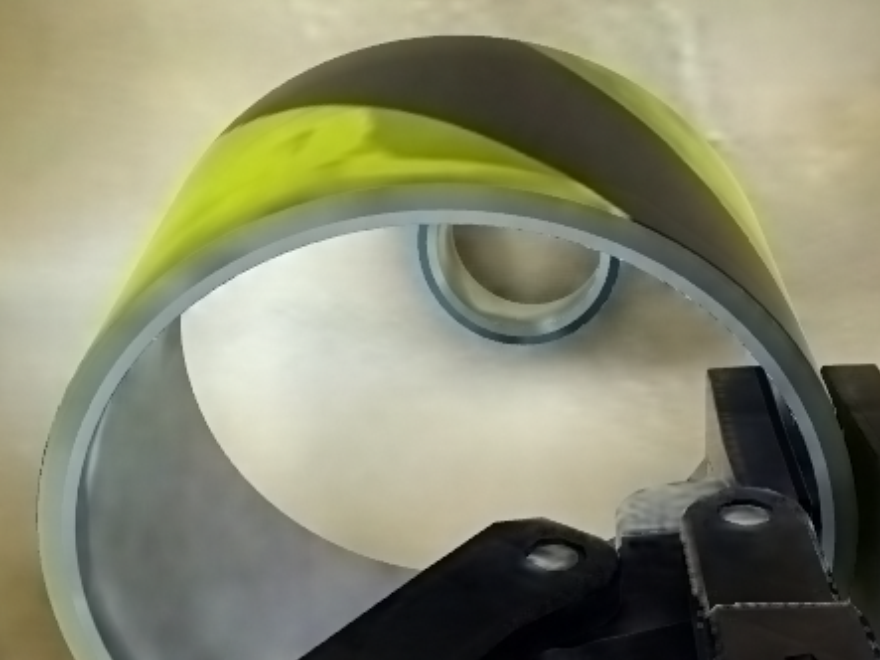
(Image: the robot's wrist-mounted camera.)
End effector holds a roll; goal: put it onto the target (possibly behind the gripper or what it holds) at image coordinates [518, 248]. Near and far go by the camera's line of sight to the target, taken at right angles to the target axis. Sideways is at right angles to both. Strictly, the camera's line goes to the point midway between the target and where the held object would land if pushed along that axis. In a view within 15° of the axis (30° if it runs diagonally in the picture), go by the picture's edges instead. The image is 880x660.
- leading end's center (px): (467, 343)
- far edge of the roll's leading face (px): (334, 568)
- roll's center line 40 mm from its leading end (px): (457, 502)
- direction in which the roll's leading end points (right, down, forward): [-0.04, -0.46, 0.89]
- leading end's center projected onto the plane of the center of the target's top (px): (516, 257)
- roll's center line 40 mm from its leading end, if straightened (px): (398, 462)
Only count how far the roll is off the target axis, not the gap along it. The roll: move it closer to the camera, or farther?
Closer
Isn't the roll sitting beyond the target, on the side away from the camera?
Yes
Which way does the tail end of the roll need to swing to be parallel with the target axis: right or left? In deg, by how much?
left, 12°
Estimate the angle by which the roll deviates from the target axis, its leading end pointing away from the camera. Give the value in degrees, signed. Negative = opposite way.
-2
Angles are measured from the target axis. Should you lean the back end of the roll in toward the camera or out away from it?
toward
